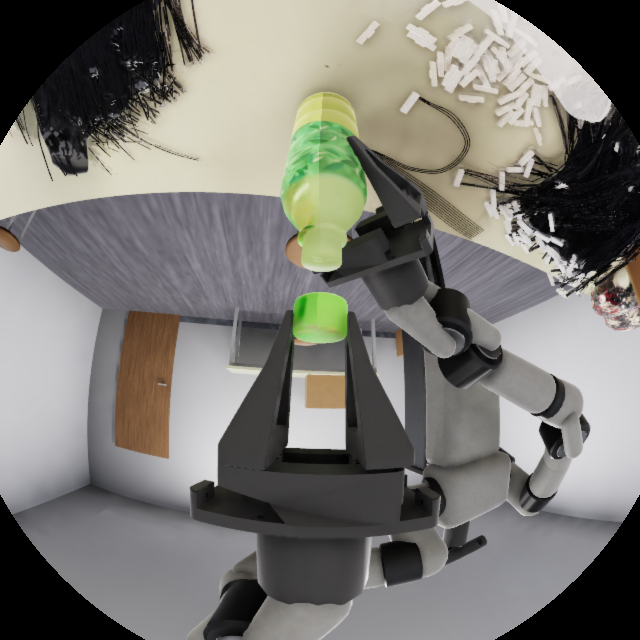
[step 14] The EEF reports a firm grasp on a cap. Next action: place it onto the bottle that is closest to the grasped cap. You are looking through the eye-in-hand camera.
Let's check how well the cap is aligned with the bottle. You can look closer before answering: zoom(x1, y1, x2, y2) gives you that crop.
zoom(240, 220, 370, 350)
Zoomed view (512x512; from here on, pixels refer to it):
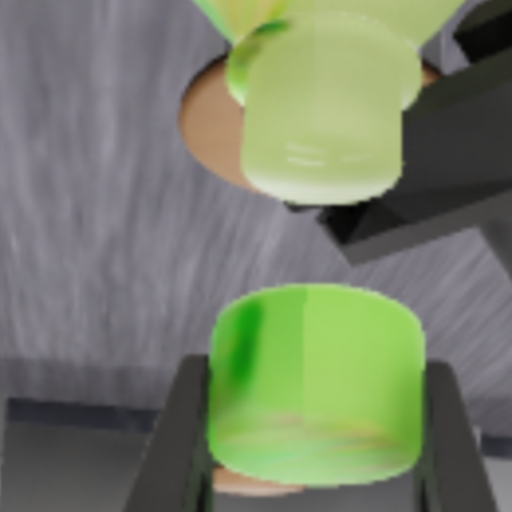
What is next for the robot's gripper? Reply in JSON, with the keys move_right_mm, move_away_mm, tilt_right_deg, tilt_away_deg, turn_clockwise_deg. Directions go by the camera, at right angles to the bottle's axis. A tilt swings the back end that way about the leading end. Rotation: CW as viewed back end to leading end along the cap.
{"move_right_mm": 0.0, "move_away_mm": -3.3, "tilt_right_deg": 1, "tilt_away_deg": 4, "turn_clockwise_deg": 0}
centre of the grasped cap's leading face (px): (318, 332)
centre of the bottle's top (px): (321, 167)
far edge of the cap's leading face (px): (317, 373)
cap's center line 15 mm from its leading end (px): (315, 431)
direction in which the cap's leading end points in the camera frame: [0.03, -0.93, 0.37]
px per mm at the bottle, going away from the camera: 3.4
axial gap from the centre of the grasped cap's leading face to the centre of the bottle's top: 25.3 mm
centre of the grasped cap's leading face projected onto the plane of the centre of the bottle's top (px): (321, 179)
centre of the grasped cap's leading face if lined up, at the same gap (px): (318, 323)
